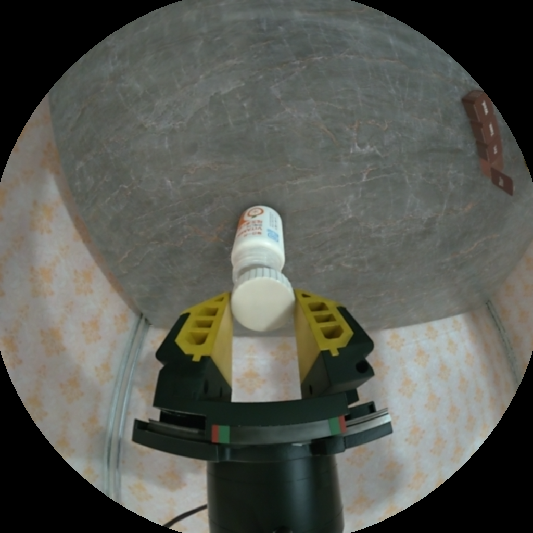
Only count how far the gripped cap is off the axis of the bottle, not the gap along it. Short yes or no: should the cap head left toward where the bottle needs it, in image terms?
Yes

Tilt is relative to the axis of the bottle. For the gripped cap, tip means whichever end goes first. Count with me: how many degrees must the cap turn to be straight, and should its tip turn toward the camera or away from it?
24 degrees, toward the camera.

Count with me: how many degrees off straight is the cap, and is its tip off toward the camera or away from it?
24 degrees, away from the camera.
